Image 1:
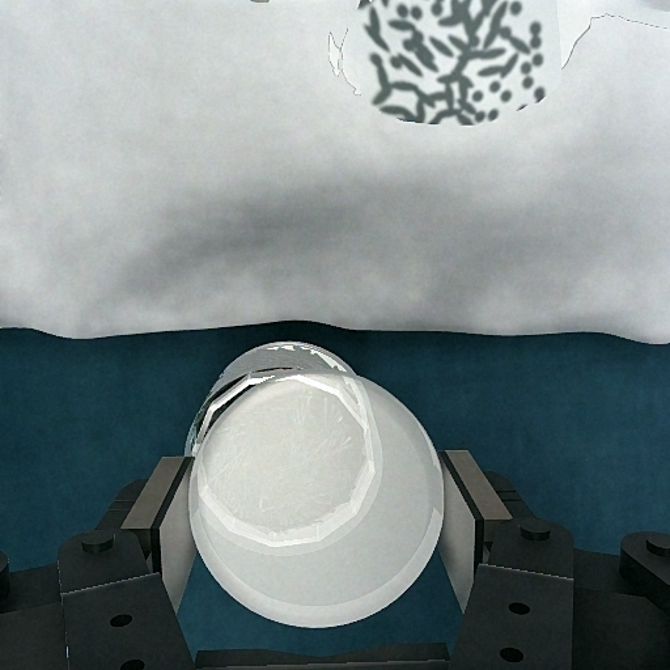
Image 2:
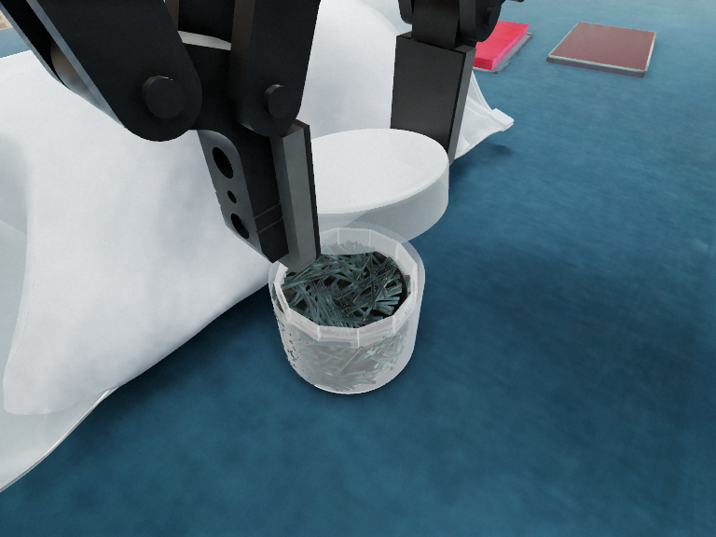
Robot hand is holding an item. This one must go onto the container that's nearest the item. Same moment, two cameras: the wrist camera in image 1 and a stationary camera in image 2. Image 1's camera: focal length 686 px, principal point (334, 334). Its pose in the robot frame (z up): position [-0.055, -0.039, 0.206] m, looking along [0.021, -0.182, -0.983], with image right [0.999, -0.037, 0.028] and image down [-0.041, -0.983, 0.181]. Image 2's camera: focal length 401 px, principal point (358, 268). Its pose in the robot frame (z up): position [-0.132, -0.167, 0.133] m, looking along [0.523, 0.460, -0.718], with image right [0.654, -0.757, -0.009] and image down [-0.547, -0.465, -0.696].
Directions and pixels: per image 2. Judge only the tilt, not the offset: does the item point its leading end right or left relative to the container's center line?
right
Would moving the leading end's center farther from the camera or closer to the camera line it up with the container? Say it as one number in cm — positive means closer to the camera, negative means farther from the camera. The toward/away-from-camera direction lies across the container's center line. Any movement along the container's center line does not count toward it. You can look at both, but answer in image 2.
0.81
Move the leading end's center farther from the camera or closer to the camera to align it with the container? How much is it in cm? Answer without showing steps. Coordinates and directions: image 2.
closer, 0.81 cm
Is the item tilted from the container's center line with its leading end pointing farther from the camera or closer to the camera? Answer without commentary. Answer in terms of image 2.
closer
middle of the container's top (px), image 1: (284, 462)
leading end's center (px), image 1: (316, 487)
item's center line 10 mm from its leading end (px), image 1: (317, 498)
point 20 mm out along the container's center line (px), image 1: (280, 493)
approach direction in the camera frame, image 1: [-0.03, -0.18, 0.98]
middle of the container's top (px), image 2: (346, 273)
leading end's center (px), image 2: (357, 200)
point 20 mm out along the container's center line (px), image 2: (344, 226)
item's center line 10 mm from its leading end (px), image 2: (352, 170)
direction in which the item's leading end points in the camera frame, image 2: [0.13, 0.77, 0.62]
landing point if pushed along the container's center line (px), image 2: (358, 255)
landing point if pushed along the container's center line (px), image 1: (316, 451)
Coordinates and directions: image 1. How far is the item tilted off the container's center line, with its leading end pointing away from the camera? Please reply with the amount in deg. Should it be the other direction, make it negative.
10
